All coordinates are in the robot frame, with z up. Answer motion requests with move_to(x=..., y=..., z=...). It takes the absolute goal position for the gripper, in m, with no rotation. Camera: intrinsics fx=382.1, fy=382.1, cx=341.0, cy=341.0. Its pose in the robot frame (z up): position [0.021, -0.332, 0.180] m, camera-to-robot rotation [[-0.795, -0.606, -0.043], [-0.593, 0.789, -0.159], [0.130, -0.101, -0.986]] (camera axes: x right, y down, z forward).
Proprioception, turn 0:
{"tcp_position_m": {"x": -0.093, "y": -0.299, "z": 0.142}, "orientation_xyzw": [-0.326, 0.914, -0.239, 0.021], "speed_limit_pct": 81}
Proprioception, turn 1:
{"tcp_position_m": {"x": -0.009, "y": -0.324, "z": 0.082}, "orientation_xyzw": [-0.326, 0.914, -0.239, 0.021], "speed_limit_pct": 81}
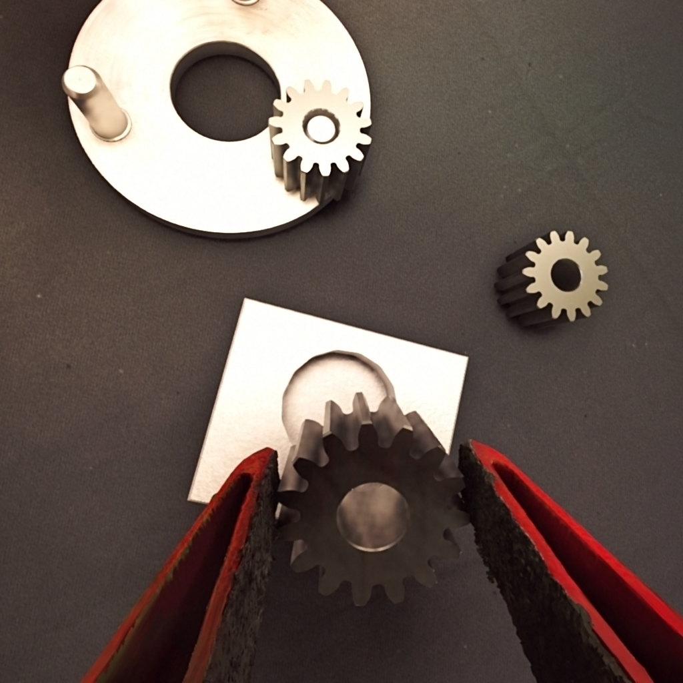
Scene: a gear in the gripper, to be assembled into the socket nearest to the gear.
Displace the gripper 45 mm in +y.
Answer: move_to(x=-0.009, y=-0.279, z=0.082)
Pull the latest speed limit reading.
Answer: 81%
